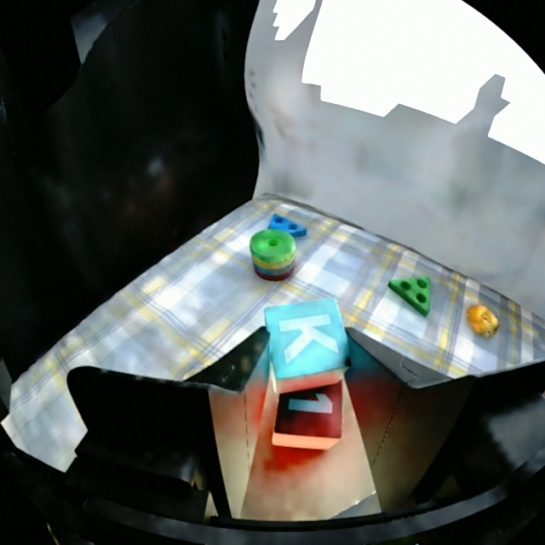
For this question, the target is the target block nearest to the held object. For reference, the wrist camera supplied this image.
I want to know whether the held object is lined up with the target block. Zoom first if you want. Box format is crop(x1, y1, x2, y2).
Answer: crop(220, 280, 440, 500)
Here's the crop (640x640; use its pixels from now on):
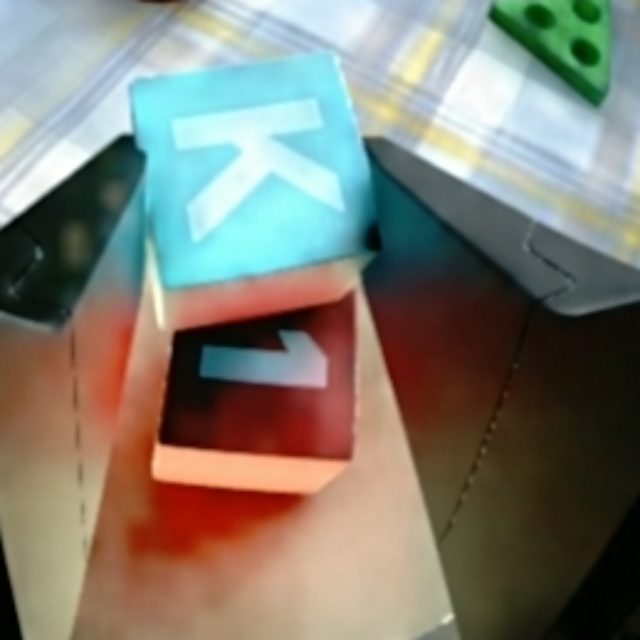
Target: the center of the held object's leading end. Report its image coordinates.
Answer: [235, 231]
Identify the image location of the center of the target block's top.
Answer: [264, 364]
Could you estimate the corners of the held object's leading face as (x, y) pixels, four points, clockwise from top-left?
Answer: [133, 161], [301, 136], [341, 300], [160, 332]
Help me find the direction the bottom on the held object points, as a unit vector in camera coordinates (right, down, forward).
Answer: [0.00, 0.57, 0.82]
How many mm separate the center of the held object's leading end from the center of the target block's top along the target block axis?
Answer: 4.0 mm
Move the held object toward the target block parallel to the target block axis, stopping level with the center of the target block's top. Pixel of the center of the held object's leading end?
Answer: [232, 242]
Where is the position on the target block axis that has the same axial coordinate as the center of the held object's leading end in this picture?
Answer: [267, 356]
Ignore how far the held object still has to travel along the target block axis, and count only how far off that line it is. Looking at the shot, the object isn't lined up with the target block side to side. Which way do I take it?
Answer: Right
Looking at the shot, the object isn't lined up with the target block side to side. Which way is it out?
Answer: Left
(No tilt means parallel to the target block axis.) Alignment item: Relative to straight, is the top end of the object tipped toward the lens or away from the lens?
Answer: The top end is tipped 11° toward the lens.
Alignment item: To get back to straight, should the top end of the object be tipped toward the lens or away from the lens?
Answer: The top end should be tipped 11° away from the lens.
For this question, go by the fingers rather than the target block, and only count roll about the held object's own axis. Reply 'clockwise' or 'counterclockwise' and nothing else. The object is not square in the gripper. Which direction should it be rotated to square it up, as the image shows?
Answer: clockwise
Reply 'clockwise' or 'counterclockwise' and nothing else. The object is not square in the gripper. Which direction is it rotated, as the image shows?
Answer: counterclockwise
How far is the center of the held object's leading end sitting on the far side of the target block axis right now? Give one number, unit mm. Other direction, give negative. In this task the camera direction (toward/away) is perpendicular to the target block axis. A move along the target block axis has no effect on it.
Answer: 19.3
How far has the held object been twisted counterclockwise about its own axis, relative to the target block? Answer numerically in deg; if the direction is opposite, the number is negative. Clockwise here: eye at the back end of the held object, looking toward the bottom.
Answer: 16
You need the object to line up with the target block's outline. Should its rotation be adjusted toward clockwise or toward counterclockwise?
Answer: It should be adjusted toward clockwise.
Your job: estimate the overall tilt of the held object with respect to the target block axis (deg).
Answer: 11
